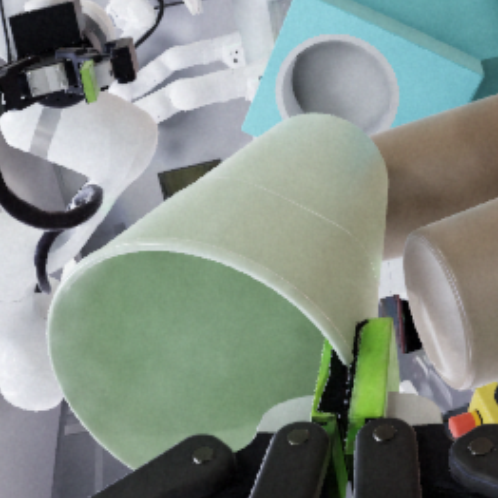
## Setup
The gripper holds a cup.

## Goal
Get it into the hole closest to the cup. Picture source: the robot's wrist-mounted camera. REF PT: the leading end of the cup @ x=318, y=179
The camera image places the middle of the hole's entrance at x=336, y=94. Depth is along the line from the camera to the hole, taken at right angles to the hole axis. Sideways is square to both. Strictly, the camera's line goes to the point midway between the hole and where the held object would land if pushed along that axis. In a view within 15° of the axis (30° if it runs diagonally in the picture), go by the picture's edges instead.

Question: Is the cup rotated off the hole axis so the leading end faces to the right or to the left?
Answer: Right

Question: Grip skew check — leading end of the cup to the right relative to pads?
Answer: Yes

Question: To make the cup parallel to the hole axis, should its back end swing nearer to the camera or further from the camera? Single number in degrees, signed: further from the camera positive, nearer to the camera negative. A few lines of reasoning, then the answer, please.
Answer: If it were straight, the cup would be seen about 27° from end-on
It's seen about 24° from end-on
Its back end leans 27 - 24 = 3° nearer to the camera, so its leading end points further from the camera
So: 3

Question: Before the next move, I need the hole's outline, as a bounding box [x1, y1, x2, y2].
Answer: [282, 40, 391, 146]

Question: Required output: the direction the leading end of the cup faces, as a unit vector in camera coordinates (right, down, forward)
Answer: [0.23, -0.26, 0.94]

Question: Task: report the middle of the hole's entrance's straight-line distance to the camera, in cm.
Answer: 40.9 cm

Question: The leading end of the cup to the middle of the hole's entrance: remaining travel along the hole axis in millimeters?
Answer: Can't tell exactly from this far: about 98 to 140 mm. A closer look would settle it.

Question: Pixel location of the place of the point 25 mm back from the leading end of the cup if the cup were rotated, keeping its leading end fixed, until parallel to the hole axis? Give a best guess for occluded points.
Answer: x=308, y=203

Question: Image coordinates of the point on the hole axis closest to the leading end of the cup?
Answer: x=298, y=167

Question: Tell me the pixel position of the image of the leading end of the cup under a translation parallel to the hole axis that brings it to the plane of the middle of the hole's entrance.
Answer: x=351, y=104
